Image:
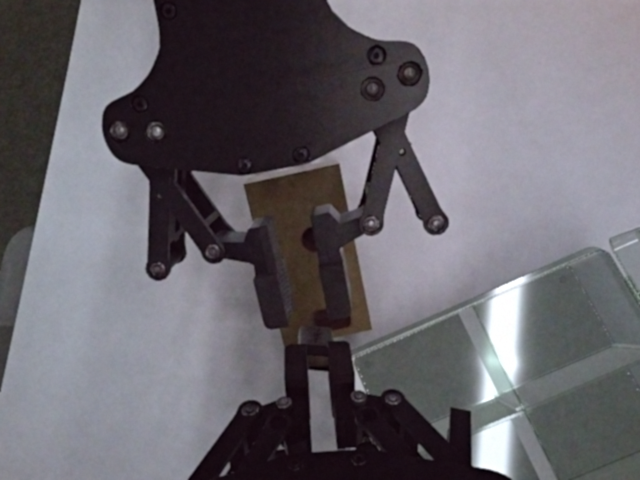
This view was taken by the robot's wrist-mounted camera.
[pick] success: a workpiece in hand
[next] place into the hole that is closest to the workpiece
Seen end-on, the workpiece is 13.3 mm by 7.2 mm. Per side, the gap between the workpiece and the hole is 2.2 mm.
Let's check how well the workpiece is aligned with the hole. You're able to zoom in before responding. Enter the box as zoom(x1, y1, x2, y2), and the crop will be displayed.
zoom(240, 230, 380, 370)
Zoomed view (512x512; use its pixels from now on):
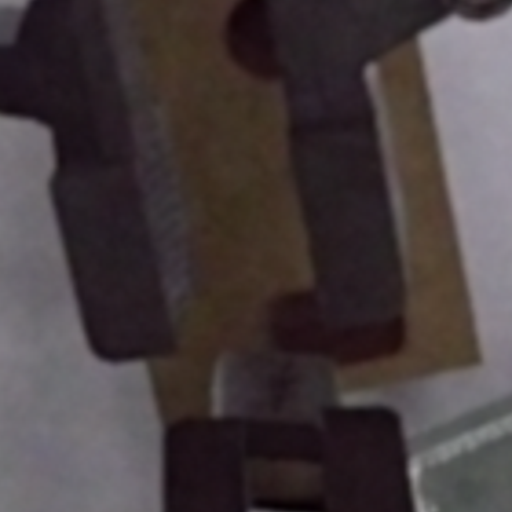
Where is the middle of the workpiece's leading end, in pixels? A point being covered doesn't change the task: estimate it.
(275, 382)
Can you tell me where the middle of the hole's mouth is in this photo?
(336, 326)
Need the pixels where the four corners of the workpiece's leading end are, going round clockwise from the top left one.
(219, 346), (340, 357), (331, 417), (211, 406)
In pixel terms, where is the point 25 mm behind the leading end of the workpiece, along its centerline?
(287, 501)
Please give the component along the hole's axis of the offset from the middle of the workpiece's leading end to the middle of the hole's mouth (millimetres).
33.2 mm
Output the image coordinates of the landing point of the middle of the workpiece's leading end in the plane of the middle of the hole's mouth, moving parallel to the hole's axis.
(265, 267)
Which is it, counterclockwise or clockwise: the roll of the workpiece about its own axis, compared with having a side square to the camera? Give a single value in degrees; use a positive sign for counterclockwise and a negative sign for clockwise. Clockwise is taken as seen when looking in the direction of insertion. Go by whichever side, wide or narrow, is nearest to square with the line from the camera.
-12
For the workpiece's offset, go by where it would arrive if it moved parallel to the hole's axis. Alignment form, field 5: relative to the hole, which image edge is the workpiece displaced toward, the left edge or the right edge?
Left edge
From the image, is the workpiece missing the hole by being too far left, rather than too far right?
Yes
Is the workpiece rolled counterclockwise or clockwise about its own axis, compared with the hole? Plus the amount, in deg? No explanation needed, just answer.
clockwise, 19 degrees
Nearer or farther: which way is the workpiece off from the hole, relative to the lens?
Nearer
